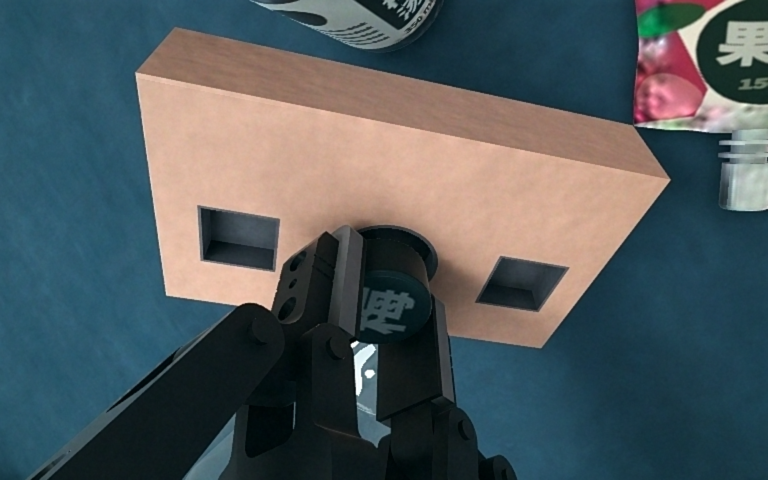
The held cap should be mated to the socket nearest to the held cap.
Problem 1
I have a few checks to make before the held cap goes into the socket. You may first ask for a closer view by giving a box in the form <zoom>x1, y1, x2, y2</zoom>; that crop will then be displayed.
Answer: <zoom>240, 160, 460, 380</zoom>
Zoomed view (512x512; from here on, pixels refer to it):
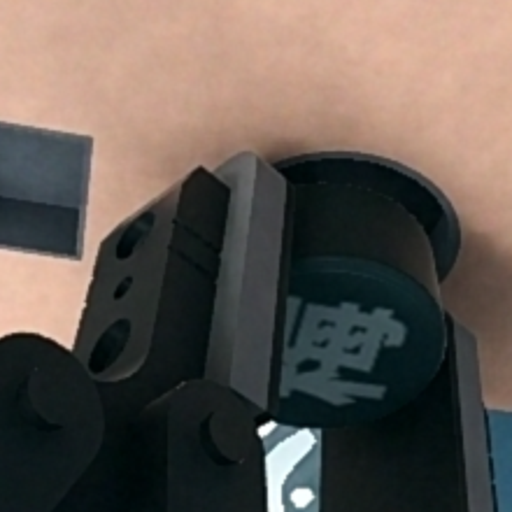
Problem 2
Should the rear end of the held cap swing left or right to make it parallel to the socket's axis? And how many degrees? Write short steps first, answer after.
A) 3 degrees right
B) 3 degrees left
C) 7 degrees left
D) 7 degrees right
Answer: Leading end at [320, 270]
10 mm back along its center line: [323, 324]
If it were straight, that would be at [319, 330]
The difference has a component of 4.6 px right
At about 8.02 px/mm, that's 4.6 / 8.02 = 0.6 mm
Its rear end leans asin(0.6 / 10) = 3° that way, so its leading end points left
Answer: B
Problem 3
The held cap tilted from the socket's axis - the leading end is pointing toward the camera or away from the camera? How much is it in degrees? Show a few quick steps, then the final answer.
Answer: If it were straight, the held cap would be seen about 48° from end-on
It's seen about 42° from end-on
Its rear end leans 48 - 42 = 6° toward the camera, so its leading end points away from the camera
Answer: away, 6 degrees
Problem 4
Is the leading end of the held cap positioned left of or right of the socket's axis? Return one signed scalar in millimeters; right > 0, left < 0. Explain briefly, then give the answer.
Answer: Leading end at [320, 270], socket at [338, 242]
Gap along the axis ≈ 5.4 mm
Pushed straight in, it lands at [321, 241]
Its miss has a component of 16.9 px left
Scale that way ≈ 7.41 px/mm
Offset = 16.9 / 7.41 = 2.3 mm
Answer: -2.3
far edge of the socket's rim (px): [336, 315]
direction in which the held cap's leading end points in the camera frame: [-0.05, -0.61, 0.79]
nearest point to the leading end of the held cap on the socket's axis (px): [337, 271]
